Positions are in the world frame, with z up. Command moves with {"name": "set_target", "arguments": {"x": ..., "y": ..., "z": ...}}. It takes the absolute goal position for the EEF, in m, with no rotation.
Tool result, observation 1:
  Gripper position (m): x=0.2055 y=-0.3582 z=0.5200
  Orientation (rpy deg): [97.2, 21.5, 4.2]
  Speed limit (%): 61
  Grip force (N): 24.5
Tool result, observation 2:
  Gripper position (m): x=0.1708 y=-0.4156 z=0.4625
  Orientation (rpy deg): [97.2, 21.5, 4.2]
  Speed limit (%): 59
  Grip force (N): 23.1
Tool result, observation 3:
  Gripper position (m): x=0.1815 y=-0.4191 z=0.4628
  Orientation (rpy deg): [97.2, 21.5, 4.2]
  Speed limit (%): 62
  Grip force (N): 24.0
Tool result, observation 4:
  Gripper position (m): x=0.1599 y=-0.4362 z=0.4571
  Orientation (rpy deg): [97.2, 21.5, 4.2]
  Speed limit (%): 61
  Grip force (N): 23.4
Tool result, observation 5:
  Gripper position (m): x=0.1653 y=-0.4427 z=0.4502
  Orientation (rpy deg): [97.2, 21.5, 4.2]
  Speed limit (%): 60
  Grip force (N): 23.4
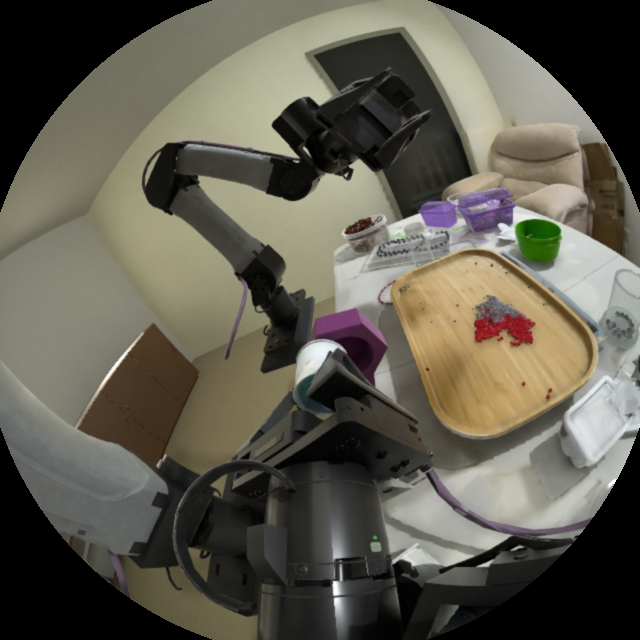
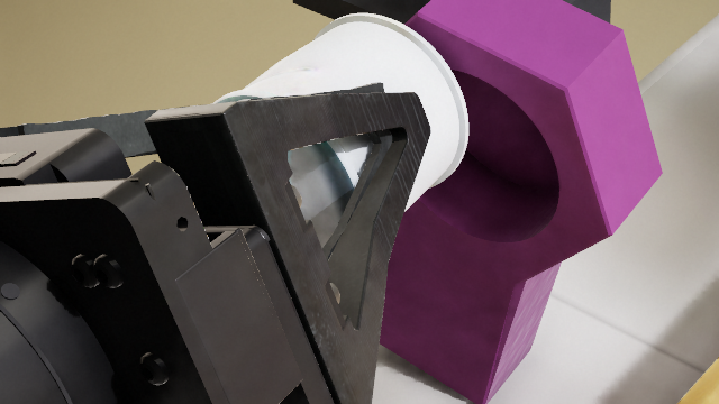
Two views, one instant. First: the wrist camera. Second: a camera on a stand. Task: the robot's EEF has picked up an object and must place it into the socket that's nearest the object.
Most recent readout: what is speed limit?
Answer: 60%

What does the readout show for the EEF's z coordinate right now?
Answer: 0.4502 m
